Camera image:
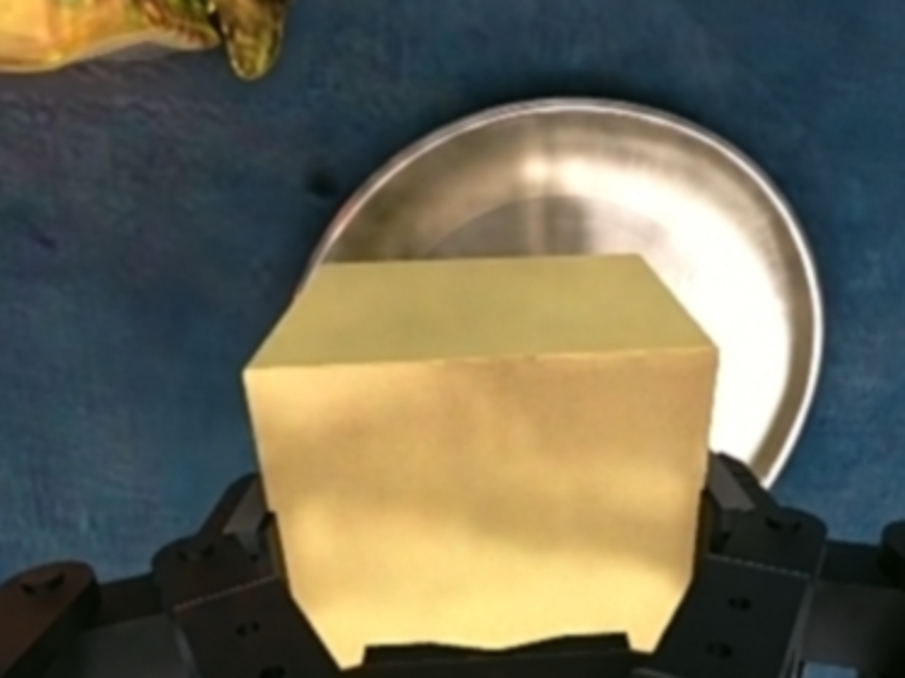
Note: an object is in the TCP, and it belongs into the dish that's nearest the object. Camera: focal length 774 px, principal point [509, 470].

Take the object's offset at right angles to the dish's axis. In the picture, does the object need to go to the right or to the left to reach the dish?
It needs to go to the right.
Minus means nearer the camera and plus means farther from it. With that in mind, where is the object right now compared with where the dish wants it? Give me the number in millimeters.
-7.0 mm
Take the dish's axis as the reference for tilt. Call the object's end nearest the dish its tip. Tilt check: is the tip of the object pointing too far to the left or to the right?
right
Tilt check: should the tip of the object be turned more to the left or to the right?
left
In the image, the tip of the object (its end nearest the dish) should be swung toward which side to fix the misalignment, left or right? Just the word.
left
